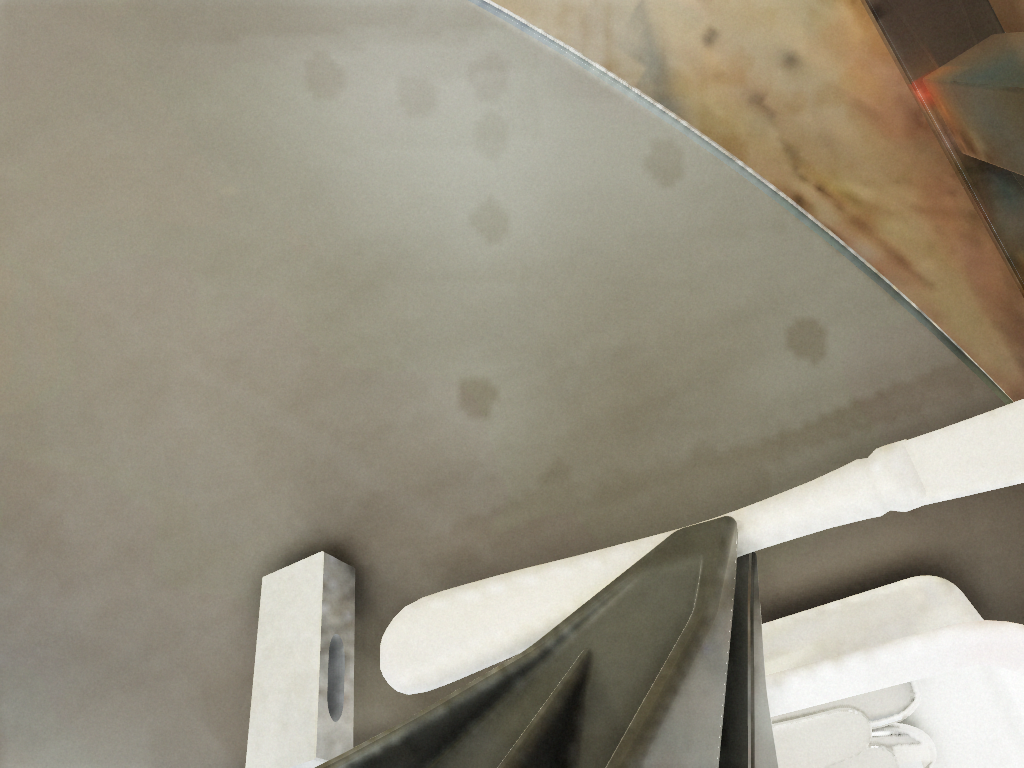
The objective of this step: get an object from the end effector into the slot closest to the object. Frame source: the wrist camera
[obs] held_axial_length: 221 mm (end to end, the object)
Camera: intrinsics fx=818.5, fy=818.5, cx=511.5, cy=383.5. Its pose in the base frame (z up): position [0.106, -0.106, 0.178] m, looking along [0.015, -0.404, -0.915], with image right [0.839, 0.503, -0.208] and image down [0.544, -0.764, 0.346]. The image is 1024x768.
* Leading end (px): (381, 658)
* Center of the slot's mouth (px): (336, 676)
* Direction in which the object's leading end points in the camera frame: [-0.83, 0.40, 0.38]
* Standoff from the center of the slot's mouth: 22.0 mm
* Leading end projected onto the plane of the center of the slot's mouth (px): (307, 685)
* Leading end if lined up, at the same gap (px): (407, 650)

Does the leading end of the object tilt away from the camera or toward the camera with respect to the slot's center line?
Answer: Away

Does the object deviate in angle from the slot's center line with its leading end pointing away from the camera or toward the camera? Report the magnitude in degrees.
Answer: 2° away

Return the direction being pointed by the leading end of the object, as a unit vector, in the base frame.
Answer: [-0.47, -0.88, -0.03]

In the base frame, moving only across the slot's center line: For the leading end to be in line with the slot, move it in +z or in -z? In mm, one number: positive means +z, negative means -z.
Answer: -9.4

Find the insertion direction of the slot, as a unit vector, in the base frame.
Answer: [-0.48, -0.88, 0.00]

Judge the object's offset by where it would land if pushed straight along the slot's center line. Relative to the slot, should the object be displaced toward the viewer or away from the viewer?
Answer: Away from the viewer
